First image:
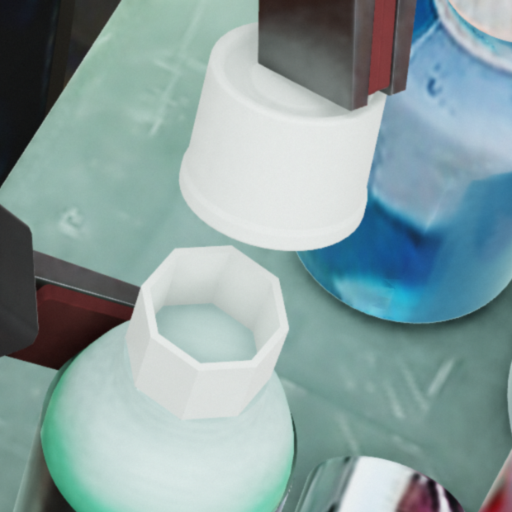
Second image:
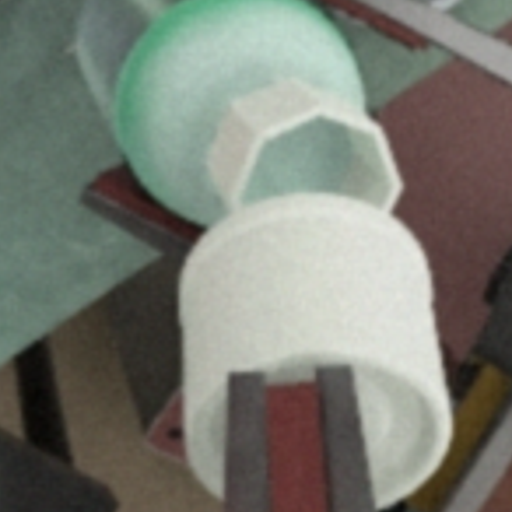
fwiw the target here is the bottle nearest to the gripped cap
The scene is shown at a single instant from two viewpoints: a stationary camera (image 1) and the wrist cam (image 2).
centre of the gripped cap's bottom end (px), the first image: x=270, y=199
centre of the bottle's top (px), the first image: x=215, y=307
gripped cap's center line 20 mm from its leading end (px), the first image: x=292, y=100
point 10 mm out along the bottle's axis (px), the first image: x=225, y=276
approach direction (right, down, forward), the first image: [-0.17, 0.51, 0.84]
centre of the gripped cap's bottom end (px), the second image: x=303, y=286
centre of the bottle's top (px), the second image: x=318, y=192
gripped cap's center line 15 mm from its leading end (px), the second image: x=312, y=373
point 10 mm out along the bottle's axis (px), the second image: x=340, y=216
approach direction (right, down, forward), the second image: [-0.23, -0.42, 0.88]
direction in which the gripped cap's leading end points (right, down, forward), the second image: [-0.02, -0.69, 0.73]
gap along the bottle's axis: 22.5 mm
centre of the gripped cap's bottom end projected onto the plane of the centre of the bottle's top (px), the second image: x=258, y=223
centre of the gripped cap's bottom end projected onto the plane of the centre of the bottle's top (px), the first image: x=245, y=269
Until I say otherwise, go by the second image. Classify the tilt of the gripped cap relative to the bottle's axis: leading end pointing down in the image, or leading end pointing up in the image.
up
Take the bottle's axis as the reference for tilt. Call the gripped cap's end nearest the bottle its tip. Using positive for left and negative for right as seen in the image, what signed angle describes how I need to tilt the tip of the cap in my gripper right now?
12°
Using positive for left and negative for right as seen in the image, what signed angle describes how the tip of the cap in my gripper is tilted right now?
-12°
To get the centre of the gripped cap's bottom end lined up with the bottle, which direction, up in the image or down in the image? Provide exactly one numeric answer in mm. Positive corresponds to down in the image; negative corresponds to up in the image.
-4.0
